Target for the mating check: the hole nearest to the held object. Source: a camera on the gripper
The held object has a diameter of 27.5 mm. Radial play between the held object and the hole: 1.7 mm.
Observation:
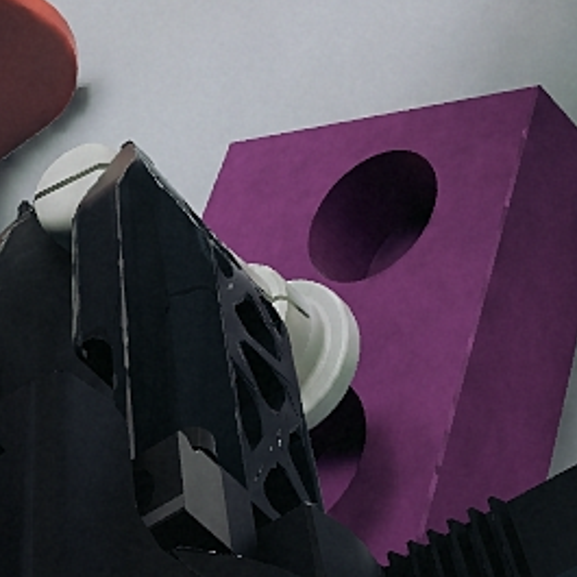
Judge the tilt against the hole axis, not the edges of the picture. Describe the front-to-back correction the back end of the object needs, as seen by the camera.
Leaning away from the camera

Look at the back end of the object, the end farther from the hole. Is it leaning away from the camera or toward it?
Toward it

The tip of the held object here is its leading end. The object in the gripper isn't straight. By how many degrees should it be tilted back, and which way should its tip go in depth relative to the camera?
6°, tip toward the camera

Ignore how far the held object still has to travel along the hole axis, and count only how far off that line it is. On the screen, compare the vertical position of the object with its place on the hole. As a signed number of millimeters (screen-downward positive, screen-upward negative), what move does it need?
+11.1 mm

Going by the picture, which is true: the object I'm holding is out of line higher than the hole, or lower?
higher

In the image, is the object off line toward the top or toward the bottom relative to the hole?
Toward the top

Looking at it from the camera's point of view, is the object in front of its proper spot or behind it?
front
